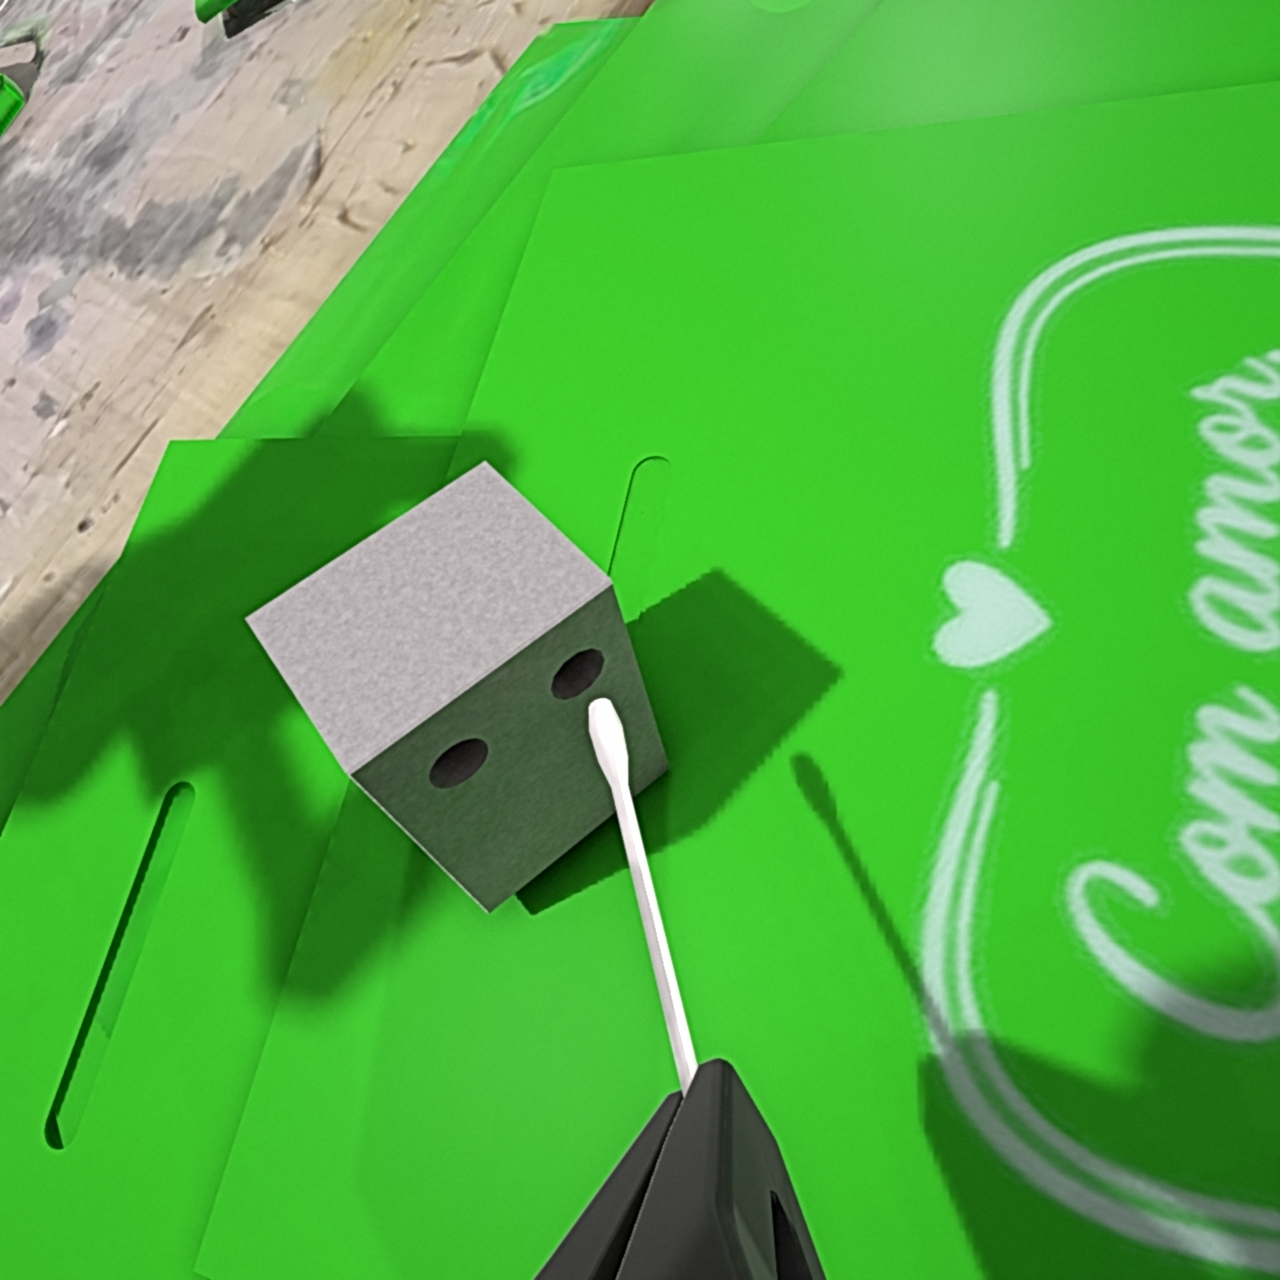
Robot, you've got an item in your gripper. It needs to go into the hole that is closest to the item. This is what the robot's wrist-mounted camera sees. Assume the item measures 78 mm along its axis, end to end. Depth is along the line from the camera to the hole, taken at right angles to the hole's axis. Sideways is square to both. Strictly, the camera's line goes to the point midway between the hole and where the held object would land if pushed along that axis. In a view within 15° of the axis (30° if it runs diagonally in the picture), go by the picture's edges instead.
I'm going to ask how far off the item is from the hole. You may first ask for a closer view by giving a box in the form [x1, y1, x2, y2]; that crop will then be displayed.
[510, 570, 800, 860]
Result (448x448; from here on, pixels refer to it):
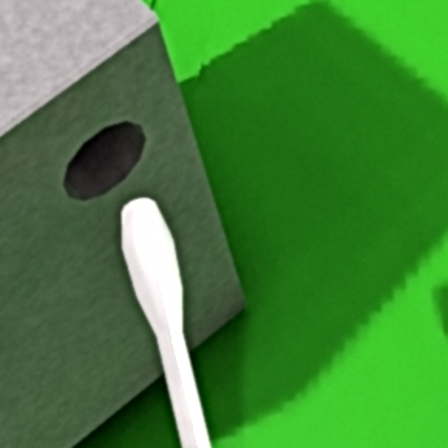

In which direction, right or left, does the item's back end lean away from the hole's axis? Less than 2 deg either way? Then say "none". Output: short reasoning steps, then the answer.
Leading end at x=137, y=199
20 mm back along its center line: x=179, y=375
If it were straight, that would be at x=265, y=336
The difference has a component of 88.3 px left
At about 11.03 px/mm, that's 88.3 / 11.03 = 8.0 mm
Its back end leans asin(8.0 / 20) = 24° that way, so its leading end points right
Answer: left

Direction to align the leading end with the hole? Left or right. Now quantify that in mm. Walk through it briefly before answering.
Leading end at x=137, y=199, hole at x=105, y=161
Gap along the axis ≈ 6.2 mm
Pushed straight in, it lands at x=101, y=161
Its miss has a component of 2.5 px left
Scale that way ≈ 9.83 px/mm
Offset = 2.5 / 9.83 = 0.3 mm
Answer: 0.3 mm right

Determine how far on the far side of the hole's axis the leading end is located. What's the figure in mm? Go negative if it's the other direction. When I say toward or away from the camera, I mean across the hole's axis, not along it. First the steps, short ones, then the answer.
Leading end at x=137, y=199, hole at x=105, y=161
Gap along the axis ≈ 6.2 mm
Pushed straight in, it lands at x=101, y=161
Its miss has a component of 2.5 px to the near side
Scale that way ≈ 5.29 px/mm
Offset = 2.5 / 5.29 = 0.5 mm
Answer: -0.5
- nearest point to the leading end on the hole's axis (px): x=140, y=199
